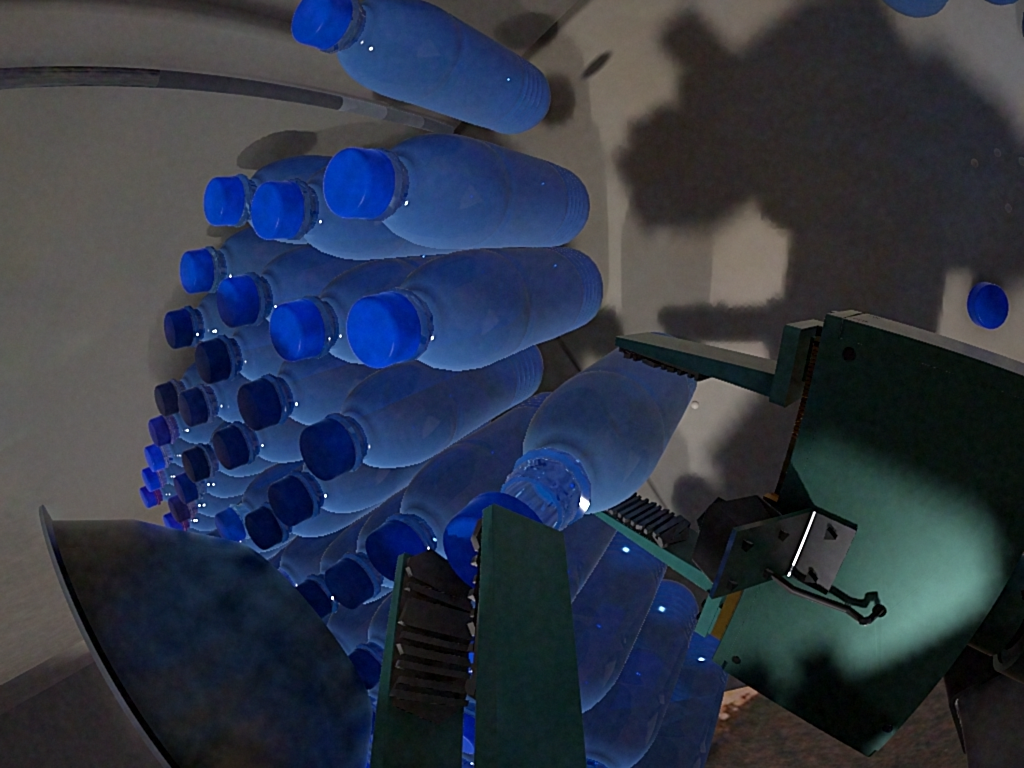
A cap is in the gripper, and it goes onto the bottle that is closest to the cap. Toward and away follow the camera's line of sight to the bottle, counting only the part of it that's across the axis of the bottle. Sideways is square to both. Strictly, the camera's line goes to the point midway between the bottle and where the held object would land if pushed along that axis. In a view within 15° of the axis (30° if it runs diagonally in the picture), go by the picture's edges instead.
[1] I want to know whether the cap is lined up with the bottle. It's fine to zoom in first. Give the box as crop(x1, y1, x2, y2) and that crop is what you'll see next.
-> crop(440, 410, 650, 620)
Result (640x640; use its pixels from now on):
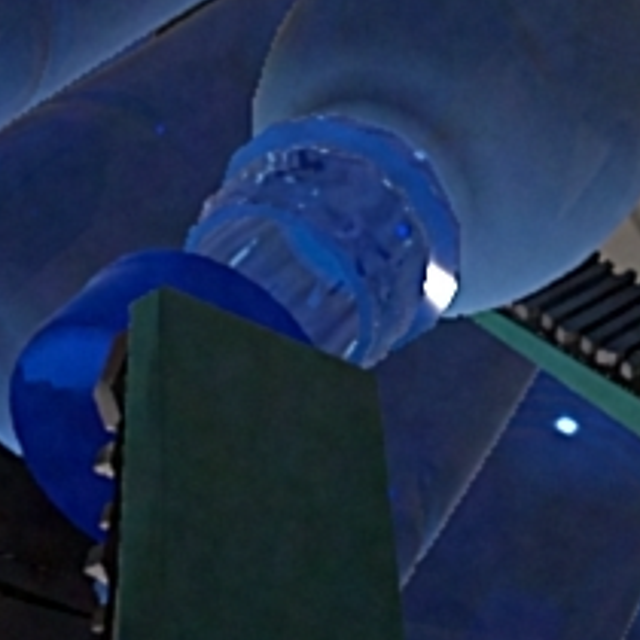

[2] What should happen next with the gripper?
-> Shift the cap 4 mm further from the camera. Then push it straight on.
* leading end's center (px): [201, 380]
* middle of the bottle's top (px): [272, 301]
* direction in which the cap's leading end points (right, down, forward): [0.49, -0.27, 0.83]
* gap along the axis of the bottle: 20 mm
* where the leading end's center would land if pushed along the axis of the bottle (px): [293, 287]
